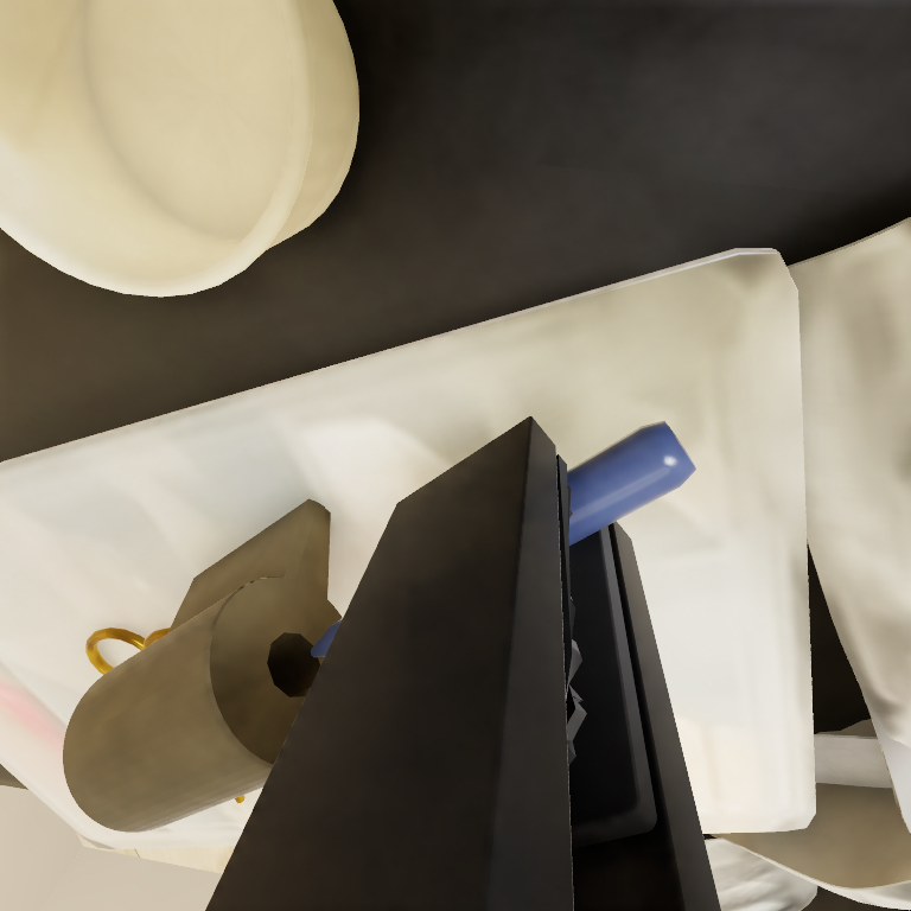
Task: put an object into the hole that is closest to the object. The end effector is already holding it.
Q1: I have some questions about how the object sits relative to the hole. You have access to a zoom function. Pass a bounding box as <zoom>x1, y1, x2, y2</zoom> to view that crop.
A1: <zoom>240, 590, 370, 720</zoom>
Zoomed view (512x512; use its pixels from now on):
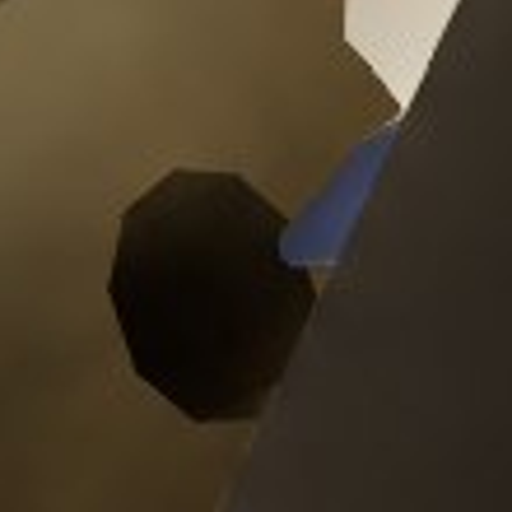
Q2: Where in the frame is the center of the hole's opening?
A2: (217,292)
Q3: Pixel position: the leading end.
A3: (294,247)
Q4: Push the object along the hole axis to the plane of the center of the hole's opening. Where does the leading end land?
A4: (267,261)
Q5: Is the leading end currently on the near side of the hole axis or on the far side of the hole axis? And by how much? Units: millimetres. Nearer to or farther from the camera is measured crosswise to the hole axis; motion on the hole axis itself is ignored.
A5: far side, 4 mm
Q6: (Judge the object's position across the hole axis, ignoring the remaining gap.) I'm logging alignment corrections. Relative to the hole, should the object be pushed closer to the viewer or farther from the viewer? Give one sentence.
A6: It should be pushed closer to the viewer.
